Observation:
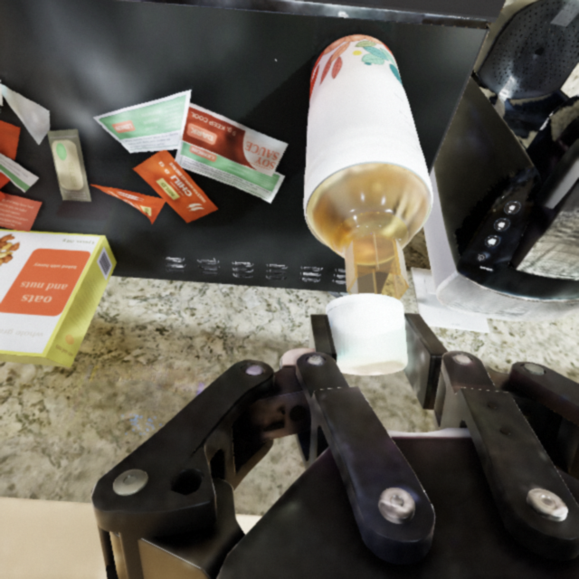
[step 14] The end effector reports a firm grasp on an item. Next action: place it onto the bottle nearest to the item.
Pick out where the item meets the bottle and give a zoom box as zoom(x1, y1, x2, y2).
zoom(250, 180, 450, 380)
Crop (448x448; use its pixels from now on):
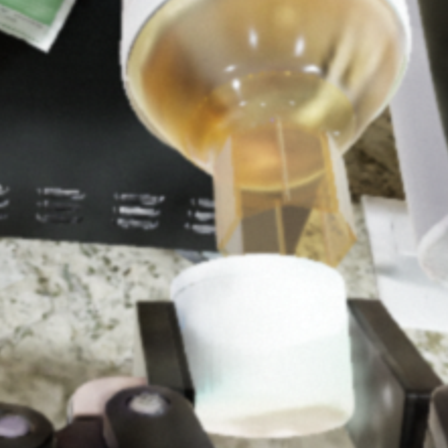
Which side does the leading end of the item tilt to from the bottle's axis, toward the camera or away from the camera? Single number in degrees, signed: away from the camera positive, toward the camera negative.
-12.7
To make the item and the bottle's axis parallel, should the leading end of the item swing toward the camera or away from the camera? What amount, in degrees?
Away, 12.7°
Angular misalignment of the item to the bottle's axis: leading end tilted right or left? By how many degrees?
Right, 3.7°
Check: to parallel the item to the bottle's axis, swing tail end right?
Yes
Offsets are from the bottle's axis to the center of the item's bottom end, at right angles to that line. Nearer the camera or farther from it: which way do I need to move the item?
Farther from it.
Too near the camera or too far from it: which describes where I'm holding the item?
Too near the camera.
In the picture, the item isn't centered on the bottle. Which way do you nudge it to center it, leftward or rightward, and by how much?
Rightward, 7 mm
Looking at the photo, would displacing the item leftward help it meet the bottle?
No
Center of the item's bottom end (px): (255, 287)
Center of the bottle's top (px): (286, 244)
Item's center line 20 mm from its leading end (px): (258, 392)
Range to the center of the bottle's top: 17.9 cm
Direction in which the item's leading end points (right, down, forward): [0.05, -0.91, 0.42]
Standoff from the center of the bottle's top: 12 mm
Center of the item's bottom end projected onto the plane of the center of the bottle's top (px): (250, 235)
